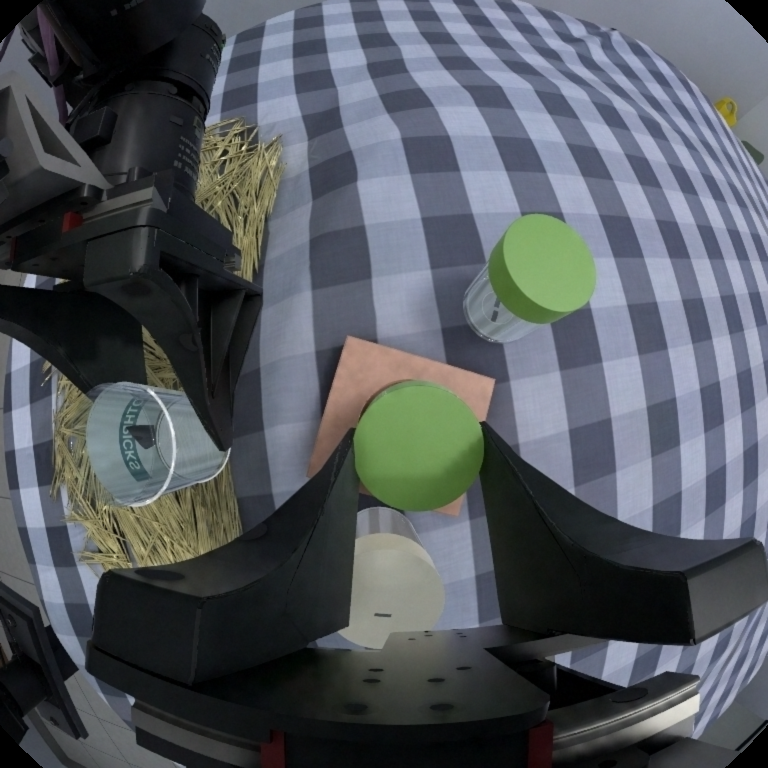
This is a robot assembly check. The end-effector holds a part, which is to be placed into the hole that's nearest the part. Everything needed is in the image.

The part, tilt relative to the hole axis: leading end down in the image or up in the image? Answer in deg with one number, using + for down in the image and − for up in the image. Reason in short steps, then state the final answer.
Leading end at (416, 437)
20 mm back along its center line: (418, 450)
If it were straight, that would be at (424, 440)
The difference has a component of 10.3 px down in the image
At about 2.65 px/mm, that's 10.3 / 2.65 = 3.9 mm
Its rear end leans asin(3.9 / 20) = 11° that way, so its leading end points up in the image
Final answer: -11
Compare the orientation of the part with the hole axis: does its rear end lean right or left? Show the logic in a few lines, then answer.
Leading end at (416, 437)
20 mm back along its center line: (418, 450)
If it were straight, that would be at (424, 440)
The difference has a component of 5.5 px left
At about 2.64 px/mm, that's 5.5 / 2.64 = 2.1 mm
Its rear end leans asin(2.1 / 20) = 6° that way, so its leading end points right
Final answer: Left
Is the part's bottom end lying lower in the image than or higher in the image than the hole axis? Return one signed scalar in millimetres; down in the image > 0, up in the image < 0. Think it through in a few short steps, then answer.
Leading end at (416, 437), hole at (408, 430)
Gap along the axis ≈ 34.2 mm
Pushed straight in, it lands at (407, 434)
Its miss has a component of 4.2 px down in the image
Scale that way ≈ 1.9 px/mm
Offset = 4.2 / 1.9 = 2.2 mm
Final answer: 2.2
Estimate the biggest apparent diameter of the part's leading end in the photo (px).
114
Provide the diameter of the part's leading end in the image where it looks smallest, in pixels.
110
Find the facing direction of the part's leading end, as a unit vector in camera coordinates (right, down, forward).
[0.06, -0.10, 0.99]
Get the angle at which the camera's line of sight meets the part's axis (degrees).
14
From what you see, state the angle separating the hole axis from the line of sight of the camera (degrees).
7
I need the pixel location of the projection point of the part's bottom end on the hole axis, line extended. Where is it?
(417, 432)
